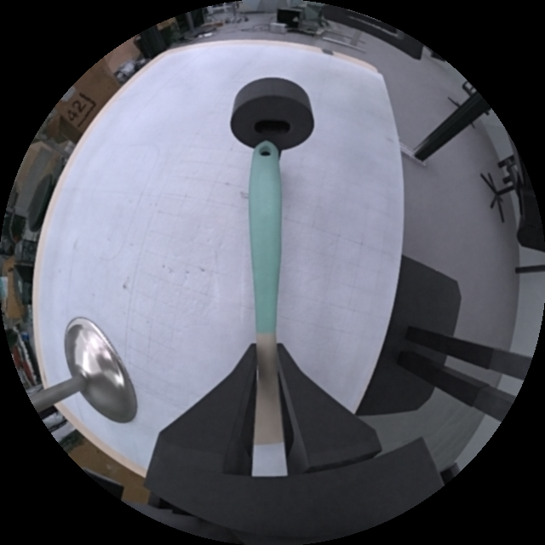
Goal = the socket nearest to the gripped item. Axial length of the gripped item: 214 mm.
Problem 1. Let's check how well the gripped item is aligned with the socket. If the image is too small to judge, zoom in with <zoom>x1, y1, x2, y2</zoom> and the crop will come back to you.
<zoom>200, 90, 330, 220</zoom>
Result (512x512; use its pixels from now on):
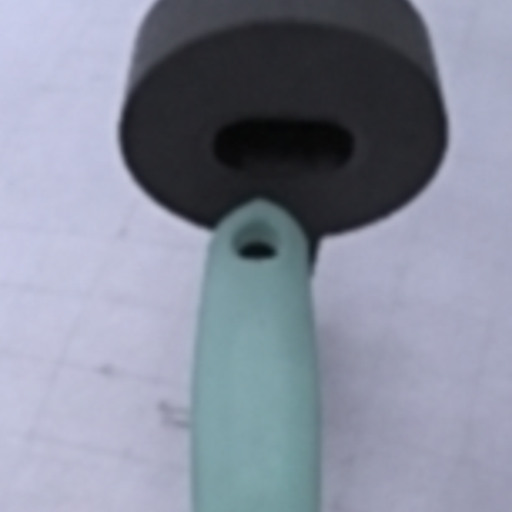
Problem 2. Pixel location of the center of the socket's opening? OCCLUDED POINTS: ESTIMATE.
(283, 146)
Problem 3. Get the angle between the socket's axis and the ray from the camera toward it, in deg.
43
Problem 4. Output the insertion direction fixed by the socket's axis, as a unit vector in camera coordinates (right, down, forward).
[-0.01, -1.00, 0.05]
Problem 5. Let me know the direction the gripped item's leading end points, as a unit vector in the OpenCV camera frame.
[-0.01, -1.00, -0.06]
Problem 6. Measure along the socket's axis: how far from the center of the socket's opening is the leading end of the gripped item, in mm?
4.1 mm
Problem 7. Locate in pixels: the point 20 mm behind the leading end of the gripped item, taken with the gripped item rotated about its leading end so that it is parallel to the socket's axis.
(258, 312)
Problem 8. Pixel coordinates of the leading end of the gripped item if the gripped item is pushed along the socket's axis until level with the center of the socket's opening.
(260, 191)
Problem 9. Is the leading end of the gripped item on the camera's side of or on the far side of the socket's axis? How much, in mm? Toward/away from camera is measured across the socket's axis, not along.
10.2 mm to the far side
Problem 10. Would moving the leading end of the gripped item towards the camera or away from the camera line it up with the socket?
towards
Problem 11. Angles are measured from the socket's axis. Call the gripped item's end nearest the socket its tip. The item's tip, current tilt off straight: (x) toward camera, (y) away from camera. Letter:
x
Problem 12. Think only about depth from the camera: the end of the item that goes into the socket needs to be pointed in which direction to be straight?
Away from the camera
